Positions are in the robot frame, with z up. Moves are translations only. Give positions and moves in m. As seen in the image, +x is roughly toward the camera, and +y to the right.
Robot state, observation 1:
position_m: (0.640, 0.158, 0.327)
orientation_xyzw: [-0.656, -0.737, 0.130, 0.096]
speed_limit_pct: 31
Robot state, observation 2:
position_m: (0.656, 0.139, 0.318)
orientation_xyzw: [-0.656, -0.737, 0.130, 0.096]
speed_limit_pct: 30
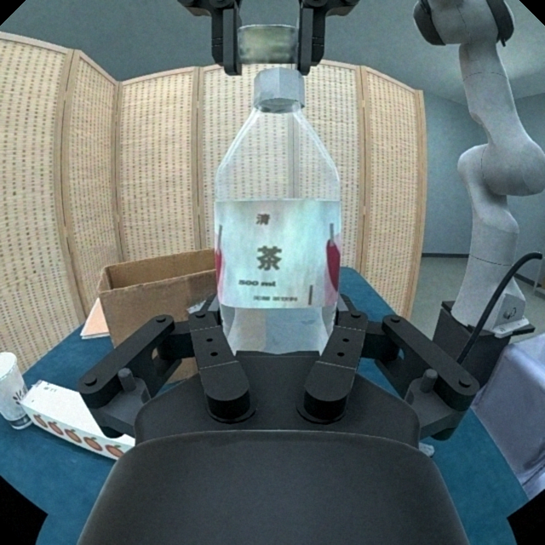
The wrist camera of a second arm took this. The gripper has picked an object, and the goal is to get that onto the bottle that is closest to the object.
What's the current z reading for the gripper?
0.318 m
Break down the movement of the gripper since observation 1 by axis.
(0.016, -0.019, -0.009)
